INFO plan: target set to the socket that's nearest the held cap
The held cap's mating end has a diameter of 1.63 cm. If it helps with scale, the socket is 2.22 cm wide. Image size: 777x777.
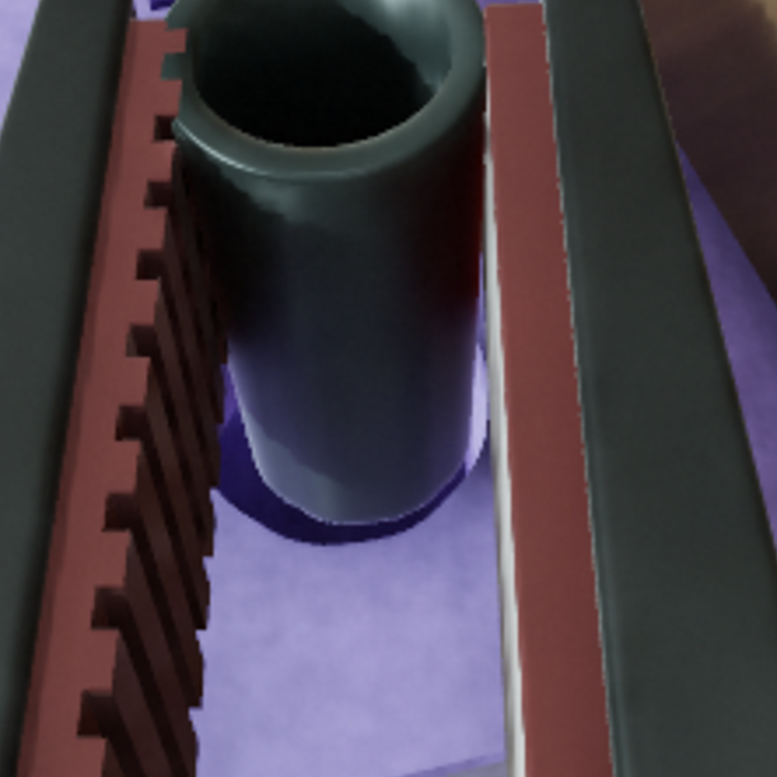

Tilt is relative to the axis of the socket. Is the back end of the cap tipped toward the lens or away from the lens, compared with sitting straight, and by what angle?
Away from the lens, 12°
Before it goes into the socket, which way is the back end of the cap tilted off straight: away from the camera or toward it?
The back end is tilted 12° away from the camera.
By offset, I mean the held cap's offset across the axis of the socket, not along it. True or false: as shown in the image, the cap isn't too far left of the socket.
True
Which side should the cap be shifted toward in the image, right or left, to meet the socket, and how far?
Left, 1.6 mm
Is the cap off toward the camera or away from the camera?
toward the camera
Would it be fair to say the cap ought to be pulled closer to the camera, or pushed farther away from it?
pushed
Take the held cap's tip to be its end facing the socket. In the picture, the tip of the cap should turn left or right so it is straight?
left
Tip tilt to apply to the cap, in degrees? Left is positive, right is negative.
+4°
